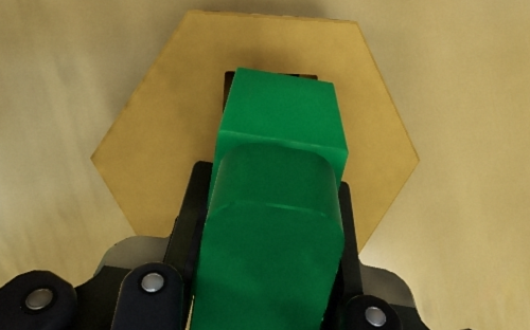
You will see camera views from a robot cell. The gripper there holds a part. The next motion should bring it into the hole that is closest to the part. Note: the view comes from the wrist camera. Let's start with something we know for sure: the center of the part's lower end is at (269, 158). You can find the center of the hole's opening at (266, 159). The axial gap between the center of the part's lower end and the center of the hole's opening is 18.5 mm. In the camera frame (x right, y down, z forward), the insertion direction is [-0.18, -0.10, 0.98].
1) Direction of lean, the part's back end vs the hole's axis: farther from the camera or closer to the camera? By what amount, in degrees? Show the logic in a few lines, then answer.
Leading end at (269, 158)
50 mm back along its center line: (259, 285)
If it were straight, that would be at (297, 233)
The difference has a component of 38.9 px farther from the camera
At about 4.04 px/mm, that's 38.9 / 4.04 = 9.6 mm
Its back end leans asin(9.6 / 50) = 11° that way, so its leading end points closer to the camera
=> farther, 11°
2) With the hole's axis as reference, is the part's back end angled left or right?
left
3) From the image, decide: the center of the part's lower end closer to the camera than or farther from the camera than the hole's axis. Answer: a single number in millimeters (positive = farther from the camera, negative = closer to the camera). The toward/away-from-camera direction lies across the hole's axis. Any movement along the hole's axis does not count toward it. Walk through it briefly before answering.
Leading end at (269, 158), hole at (266, 159)
Gap along the axis ≈ 18.5 mm
Pushed straight in, it lands at (263, 142)
Its miss has a component of 17.9 px closer to the camera
Scale that way ≈ 2.53 px/mm
Offset = 17.9 / 2.53 = 7.1 mm
=> -7.1
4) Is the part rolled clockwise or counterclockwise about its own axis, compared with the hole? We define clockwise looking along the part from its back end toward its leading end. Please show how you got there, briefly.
Across its leading end, its midline runs from (223, 151) to (314, 165)
Matched to the hole, that would run from (223, 154) to (315, 162)
So it's rolled about 5° clockwise
=> clockwise
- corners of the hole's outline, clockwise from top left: (224, 70), (318, 74), (305, 242), (215, 245)
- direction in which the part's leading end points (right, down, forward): [0.00, -0.36, 0.93]
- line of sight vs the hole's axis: 21°
